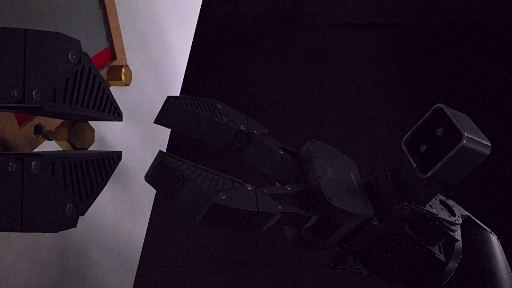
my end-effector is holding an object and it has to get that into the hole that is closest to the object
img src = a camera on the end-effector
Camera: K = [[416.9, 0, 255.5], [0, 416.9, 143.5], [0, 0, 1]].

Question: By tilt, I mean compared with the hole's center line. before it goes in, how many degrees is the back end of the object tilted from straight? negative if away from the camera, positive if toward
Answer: +26°

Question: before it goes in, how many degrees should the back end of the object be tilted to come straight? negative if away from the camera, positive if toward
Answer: -26°
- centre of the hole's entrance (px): (39, 130)
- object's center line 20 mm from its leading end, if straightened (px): (77, 136)
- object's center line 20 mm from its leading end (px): (63, 135)
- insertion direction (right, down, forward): [-0.99, -0.04, 0.15]

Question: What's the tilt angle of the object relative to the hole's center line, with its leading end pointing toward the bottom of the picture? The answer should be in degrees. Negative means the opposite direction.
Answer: +1

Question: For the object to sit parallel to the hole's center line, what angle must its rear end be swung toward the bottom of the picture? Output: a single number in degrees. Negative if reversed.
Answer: +1

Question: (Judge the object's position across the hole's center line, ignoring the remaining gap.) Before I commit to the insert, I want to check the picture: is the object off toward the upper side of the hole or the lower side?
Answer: It's off toward the lower side in the picture.

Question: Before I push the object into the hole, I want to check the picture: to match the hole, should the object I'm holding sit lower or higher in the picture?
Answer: higher
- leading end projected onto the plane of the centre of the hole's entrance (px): (35, 135)

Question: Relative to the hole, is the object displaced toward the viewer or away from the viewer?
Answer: Toward the viewer

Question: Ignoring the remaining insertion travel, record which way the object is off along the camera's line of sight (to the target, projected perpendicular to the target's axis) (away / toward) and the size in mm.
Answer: Toward, 2.8 mm
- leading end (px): (43, 135)
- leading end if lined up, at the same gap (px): (46, 131)
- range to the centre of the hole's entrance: 25.7 cm
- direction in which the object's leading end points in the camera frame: [-0.82, -0.01, 0.57]
